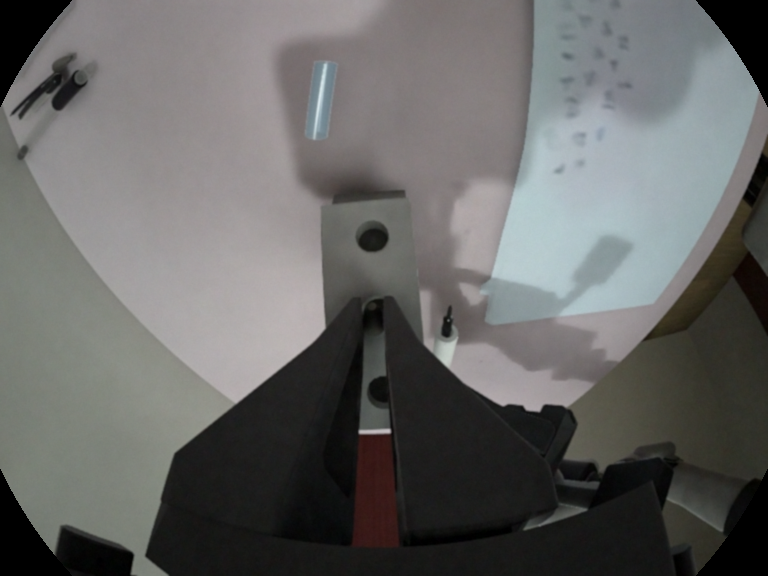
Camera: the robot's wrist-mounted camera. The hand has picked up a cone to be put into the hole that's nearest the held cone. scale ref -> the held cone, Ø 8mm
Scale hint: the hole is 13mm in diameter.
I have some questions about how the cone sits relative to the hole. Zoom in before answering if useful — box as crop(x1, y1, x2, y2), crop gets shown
crop(340, 260, 440, 360)
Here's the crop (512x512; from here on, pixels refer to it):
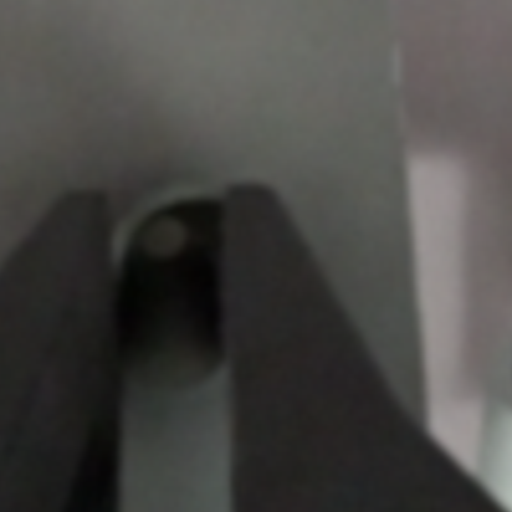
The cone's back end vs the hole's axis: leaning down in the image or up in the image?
Up
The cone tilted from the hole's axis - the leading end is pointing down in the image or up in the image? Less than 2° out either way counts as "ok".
Down
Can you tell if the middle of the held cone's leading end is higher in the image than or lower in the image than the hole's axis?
Lower
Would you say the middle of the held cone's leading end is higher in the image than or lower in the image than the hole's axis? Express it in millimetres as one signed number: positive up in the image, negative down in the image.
-4.8
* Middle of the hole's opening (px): [193, 274]
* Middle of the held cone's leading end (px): [173, 340]
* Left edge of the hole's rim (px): [103, 273]
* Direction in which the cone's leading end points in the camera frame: [0.01, 0.51, 0.86]
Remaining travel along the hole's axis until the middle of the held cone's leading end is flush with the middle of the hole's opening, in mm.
Unclear from nearly end-on: about 0 to 5 mm. A look from the side would settle it.
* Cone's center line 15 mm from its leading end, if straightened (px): [157, 341]
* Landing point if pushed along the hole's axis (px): [174, 340]
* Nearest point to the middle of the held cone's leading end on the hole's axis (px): [192, 273]
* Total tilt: 23°
